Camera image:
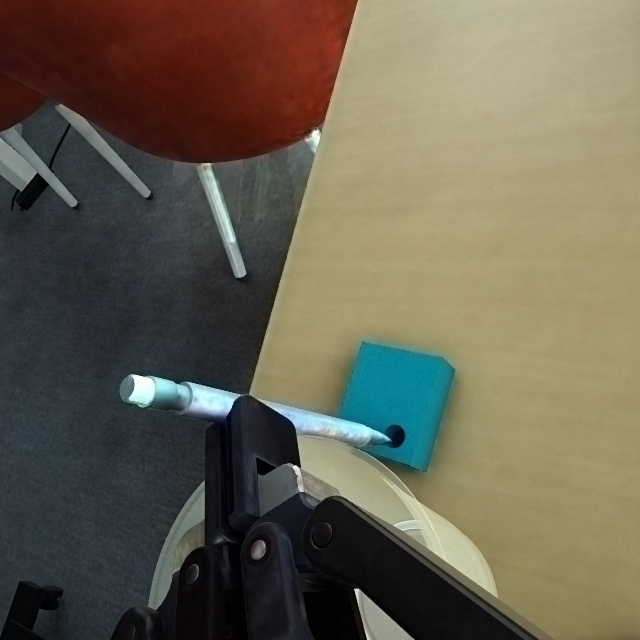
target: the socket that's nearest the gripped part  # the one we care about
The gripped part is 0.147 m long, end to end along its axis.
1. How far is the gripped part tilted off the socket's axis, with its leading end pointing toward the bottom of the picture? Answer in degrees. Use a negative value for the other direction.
-5

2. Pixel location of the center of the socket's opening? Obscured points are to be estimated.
(393, 436)

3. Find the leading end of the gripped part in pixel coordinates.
(391, 441)

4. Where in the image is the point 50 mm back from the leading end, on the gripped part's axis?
(336, 429)

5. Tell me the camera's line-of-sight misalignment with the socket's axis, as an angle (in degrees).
24°

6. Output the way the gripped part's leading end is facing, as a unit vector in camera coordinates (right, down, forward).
[0.52, 0.28, 0.81]

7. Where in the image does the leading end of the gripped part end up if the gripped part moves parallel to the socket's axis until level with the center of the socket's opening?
(392, 442)

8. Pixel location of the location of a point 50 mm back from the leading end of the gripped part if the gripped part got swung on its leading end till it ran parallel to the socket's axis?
(340, 418)

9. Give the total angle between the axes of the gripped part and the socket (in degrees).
5°
